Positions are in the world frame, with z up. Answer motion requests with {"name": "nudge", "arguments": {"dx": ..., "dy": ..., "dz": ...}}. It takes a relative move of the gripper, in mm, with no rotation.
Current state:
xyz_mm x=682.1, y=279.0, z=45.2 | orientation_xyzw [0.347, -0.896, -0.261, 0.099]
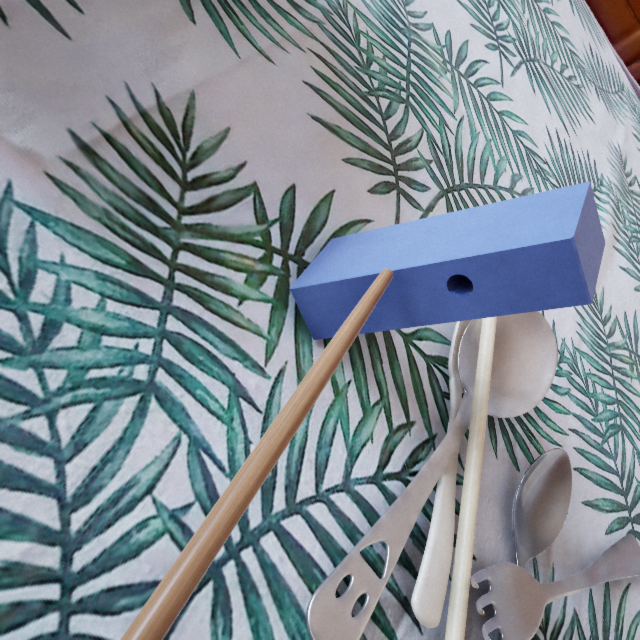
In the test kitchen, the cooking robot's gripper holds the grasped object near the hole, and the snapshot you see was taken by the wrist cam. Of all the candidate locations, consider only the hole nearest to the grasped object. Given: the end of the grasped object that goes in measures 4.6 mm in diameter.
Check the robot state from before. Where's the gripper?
x=682.1, y=279.0, z=45.2
